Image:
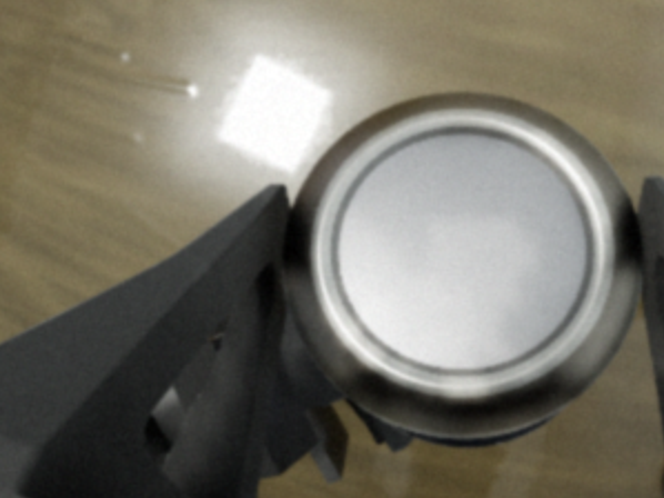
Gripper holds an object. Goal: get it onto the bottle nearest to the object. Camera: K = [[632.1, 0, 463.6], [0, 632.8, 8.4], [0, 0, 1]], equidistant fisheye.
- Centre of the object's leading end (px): x=462, y=262
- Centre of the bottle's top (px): x=466, y=326
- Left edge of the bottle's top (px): x=331, y=321
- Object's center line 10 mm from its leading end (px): x=462, y=249
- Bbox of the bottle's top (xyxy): [333, 195, 600, 448]
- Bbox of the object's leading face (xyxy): [288, 104, 636, 438]
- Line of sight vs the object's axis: 12 deg
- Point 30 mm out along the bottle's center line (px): x=465, y=354
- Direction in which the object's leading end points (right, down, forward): [0.00, 0.58, 0.82]
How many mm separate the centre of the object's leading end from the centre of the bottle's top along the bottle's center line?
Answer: Hard to tell from nearly end-on: roughly 17 to 32 mm. A look from the side would settle it.
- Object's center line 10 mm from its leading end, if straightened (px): x=461, y=266
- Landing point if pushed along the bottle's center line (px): x=464, y=254
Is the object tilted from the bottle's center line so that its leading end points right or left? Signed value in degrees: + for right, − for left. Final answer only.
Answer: 0
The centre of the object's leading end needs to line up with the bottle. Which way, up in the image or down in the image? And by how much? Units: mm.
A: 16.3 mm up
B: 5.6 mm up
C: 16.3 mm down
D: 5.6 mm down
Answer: C
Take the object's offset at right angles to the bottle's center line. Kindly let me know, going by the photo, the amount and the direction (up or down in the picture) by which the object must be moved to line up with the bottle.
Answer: Down, 16.3 mm
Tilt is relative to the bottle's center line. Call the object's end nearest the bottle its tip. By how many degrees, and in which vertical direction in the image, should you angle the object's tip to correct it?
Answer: 17° up
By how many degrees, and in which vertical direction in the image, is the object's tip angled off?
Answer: 17° down
